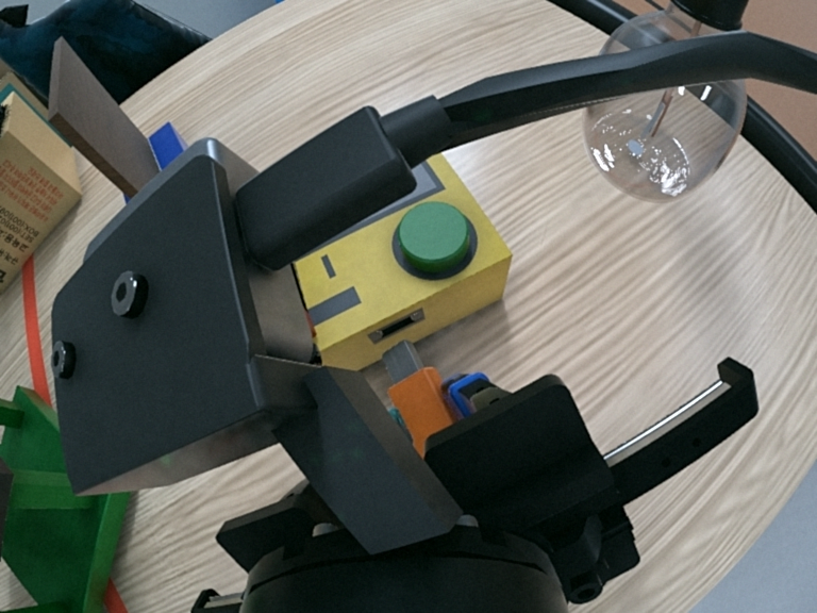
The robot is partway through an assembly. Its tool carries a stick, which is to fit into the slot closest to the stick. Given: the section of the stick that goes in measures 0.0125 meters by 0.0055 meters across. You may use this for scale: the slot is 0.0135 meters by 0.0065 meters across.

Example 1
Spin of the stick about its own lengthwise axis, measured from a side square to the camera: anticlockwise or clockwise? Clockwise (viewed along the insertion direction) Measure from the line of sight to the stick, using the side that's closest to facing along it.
Anticlockwise
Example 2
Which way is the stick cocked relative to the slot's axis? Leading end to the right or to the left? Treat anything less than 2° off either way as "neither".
neither
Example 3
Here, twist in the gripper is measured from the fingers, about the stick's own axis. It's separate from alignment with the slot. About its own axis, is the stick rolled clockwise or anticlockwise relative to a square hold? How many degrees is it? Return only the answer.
Anticlockwise, 14.2°
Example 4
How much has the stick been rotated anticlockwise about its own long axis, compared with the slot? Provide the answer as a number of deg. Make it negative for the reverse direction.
26.5
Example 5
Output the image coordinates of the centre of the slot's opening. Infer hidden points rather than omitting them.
[397, 326]
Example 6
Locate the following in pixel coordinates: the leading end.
[395, 346]
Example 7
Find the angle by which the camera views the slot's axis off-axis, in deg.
70.7°
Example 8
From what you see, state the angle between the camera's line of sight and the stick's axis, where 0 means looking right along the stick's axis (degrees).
74.7°
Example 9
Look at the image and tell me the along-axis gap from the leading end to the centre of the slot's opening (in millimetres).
7.0 mm
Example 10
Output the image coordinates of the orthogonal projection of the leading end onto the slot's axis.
[404, 341]
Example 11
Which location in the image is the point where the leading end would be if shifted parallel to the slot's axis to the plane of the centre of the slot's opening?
[387, 331]
